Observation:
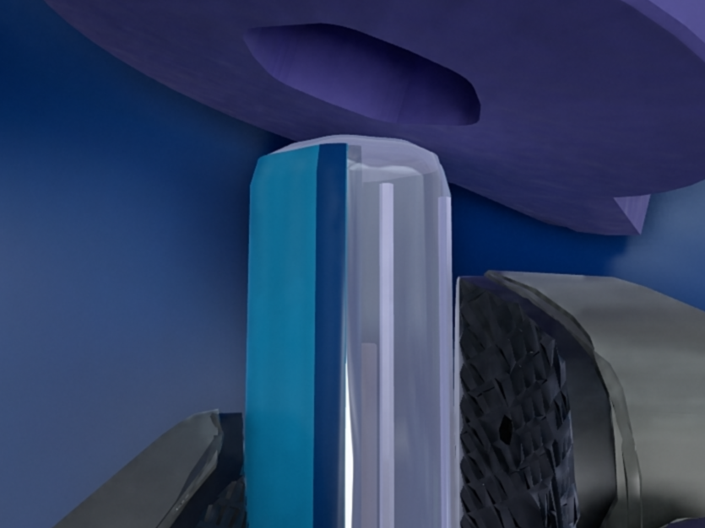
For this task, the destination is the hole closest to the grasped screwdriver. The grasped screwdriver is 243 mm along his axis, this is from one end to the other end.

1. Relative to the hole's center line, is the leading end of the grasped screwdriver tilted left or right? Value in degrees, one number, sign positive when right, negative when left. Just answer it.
-16
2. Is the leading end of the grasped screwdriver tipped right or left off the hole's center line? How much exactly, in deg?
Left, 16 deg
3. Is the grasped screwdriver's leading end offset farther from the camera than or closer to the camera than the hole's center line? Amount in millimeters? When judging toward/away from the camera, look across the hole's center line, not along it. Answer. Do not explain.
Farther, 15 mm
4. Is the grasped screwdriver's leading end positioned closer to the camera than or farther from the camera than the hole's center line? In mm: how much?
Farther, 15 mm
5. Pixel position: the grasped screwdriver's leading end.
x=352, y=147
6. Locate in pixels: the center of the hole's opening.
x=363, y=79
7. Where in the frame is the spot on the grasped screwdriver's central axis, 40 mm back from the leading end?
x=351, y=513
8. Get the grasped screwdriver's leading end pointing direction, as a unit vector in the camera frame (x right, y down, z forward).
[0.01, -0.99, 0.16]
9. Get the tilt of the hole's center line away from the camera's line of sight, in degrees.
72 deg
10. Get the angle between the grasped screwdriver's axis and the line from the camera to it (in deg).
77 deg
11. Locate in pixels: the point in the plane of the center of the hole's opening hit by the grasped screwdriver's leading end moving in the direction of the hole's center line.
x=360, y=121
